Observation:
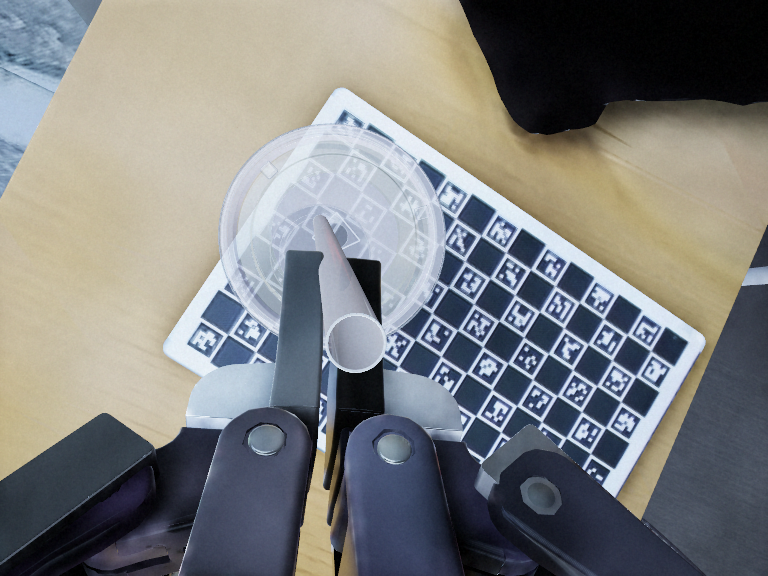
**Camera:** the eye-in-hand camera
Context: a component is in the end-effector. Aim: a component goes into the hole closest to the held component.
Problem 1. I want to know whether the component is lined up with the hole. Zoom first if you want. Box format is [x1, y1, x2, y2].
[260, 180, 380, 300]
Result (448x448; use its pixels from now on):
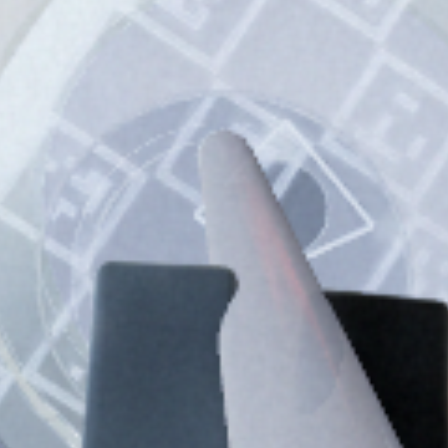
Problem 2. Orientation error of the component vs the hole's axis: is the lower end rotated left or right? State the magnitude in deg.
Right, 1°
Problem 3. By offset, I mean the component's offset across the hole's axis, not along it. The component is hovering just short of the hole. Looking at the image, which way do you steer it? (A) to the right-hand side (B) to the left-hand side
A
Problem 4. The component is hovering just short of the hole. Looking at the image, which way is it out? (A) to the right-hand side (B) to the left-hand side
B
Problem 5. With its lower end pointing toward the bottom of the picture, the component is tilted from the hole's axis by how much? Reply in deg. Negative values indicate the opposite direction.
-10
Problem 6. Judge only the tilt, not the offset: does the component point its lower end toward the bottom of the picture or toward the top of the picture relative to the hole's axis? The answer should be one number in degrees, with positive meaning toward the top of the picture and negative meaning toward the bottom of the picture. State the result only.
+10
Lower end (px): (225, 157)
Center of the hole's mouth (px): (290, 200)
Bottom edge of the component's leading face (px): (225, 185)
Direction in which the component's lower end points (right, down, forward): [-0.11, -0.16, 0.98]
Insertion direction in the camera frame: [-0.12, 0.01, 0.99]
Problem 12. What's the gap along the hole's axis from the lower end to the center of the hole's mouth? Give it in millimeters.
Hard to tell from nearly end-on: probably 14 to 44 mm. A look from the side would settle it.
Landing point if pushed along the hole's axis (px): (219, 183)
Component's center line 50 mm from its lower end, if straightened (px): (241, 92)
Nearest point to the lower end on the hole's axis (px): (304, 175)
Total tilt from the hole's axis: 10°
